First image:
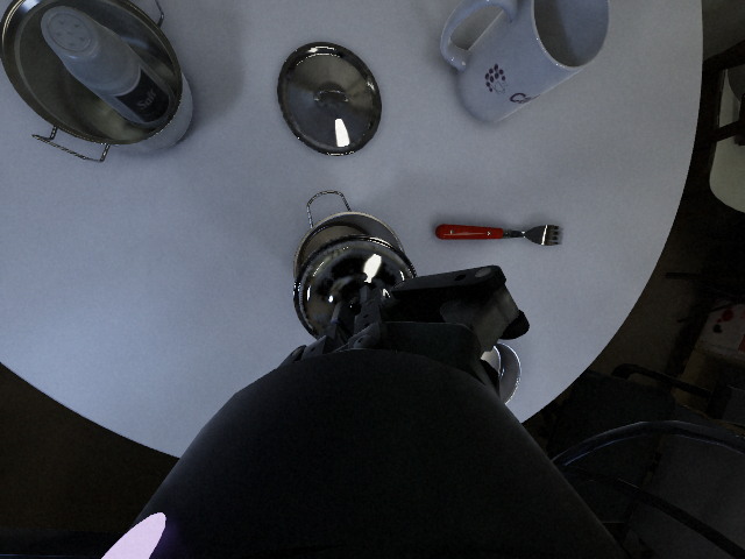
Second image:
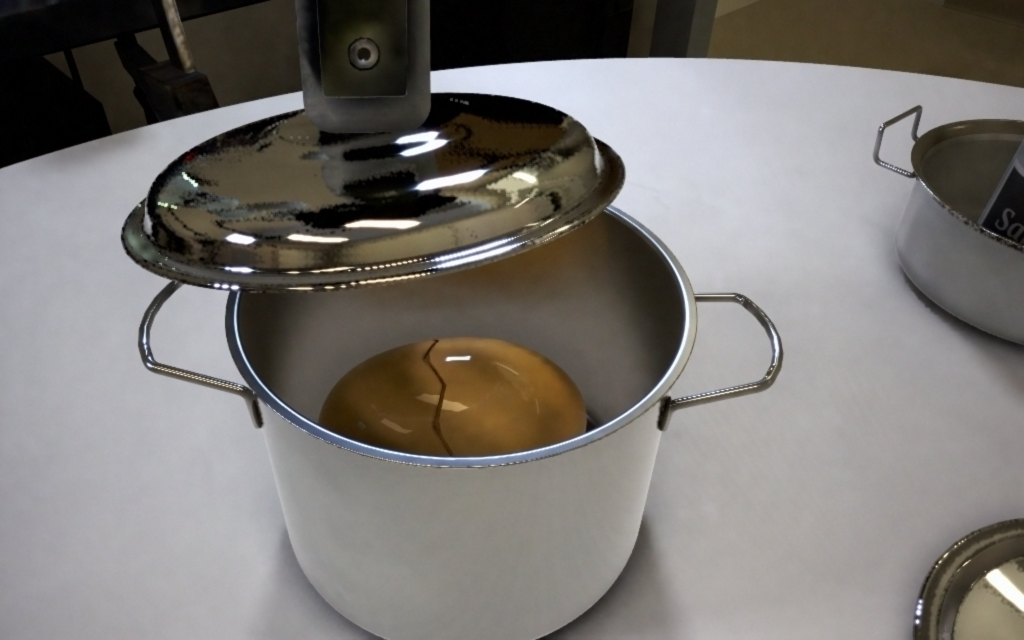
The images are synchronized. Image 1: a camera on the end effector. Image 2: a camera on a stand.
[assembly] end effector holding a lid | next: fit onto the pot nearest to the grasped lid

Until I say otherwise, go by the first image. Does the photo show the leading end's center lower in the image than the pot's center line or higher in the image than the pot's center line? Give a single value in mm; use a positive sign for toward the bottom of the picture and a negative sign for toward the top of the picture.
+18.4
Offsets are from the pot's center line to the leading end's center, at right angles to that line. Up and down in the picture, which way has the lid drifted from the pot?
Down
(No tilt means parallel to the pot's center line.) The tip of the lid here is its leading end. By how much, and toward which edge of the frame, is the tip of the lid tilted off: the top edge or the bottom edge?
11° toward the top edge
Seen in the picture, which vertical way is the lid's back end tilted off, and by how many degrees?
Down, 11°
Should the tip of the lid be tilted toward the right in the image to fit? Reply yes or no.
no
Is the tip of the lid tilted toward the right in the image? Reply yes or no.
yes
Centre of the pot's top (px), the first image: (353, 270)
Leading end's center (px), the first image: (358, 297)
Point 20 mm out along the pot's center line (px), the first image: (358, 273)
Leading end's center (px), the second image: (380, 184)
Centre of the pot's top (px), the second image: (465, 286)
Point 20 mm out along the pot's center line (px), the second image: (464, 203)
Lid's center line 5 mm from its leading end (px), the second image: (376, 159)
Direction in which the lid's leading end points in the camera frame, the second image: [0.08, 0.88, 0.47]
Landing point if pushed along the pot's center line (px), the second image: (387, 263)
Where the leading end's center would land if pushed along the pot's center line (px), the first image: (353, 292)
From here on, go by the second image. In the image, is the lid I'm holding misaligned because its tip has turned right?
Yes
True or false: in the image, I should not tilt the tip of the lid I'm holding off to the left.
False
